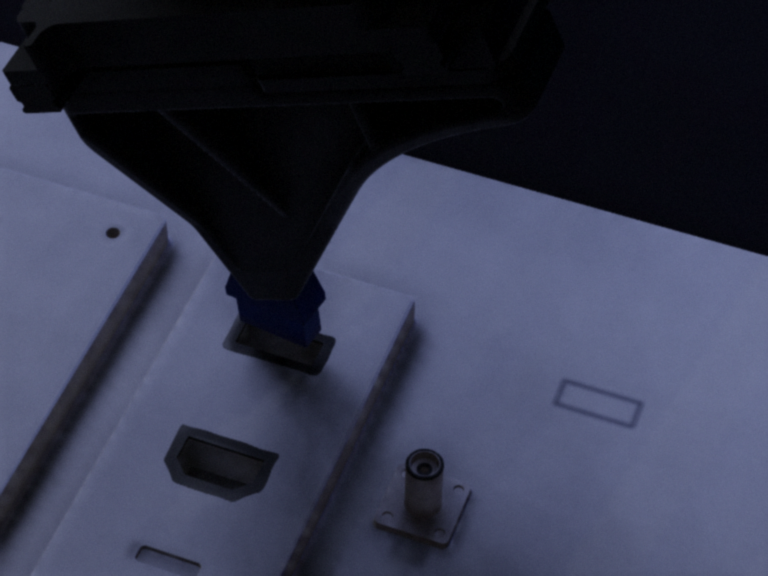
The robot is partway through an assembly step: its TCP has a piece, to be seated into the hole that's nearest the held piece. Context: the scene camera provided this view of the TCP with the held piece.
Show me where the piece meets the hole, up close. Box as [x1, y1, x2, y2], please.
[190, 250, 360, 420]
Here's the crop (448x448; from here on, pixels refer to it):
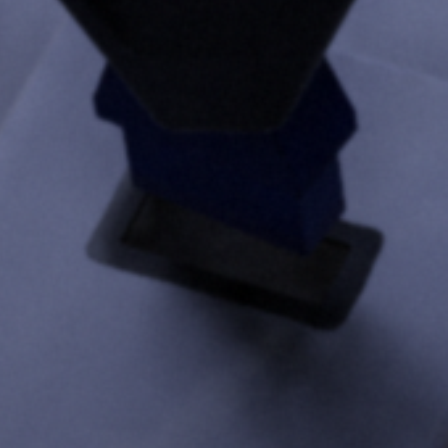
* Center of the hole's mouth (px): (235, 244)
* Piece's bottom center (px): (238, 197)
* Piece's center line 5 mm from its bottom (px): (232, 158)
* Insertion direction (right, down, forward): [-0.01, 0.65, 0.76]
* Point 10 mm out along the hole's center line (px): (232, 171)
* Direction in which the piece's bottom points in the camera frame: [0.07, 0.68, 0.73]
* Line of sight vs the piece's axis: 43°
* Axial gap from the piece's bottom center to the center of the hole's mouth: 7.1 mm
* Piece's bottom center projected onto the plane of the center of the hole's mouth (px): (241, 248)
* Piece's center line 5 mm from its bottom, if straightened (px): (237, 160)
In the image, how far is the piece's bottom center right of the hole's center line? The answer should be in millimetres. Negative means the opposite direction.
+0.4
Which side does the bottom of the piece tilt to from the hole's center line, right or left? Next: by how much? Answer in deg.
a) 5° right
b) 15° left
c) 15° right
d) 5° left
a
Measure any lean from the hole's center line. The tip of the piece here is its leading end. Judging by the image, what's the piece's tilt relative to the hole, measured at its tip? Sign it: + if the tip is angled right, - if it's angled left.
5°
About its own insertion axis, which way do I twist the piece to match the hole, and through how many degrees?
Counterclockwise, through 10 degrees.
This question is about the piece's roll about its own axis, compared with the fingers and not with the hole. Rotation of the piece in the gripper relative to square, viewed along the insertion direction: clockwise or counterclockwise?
Clockwise
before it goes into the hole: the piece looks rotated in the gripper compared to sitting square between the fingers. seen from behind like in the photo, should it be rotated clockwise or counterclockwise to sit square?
counterclockwise
